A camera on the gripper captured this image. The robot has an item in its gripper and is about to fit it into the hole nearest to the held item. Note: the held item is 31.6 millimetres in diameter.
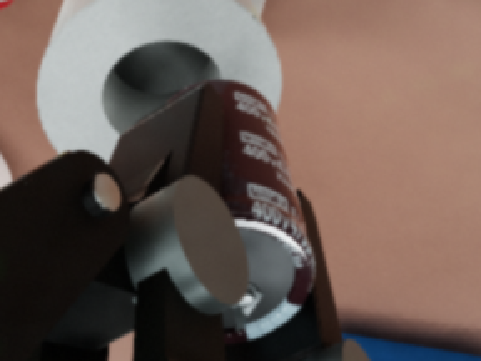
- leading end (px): (216, 131)
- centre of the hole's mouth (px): (164, 96)
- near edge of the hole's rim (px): (155, 41)
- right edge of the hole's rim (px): (224, 85)
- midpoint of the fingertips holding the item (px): (222, 167)
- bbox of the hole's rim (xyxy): [101, 40, 224, 147]
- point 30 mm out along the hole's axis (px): (170, 163)
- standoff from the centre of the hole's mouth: 16.9 mm
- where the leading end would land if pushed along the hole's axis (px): (209, 97)

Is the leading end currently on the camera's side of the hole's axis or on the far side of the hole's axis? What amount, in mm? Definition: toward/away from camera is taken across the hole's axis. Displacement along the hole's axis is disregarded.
far side, 3.0 mm

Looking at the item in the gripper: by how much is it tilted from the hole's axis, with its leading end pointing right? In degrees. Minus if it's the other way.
+4.6
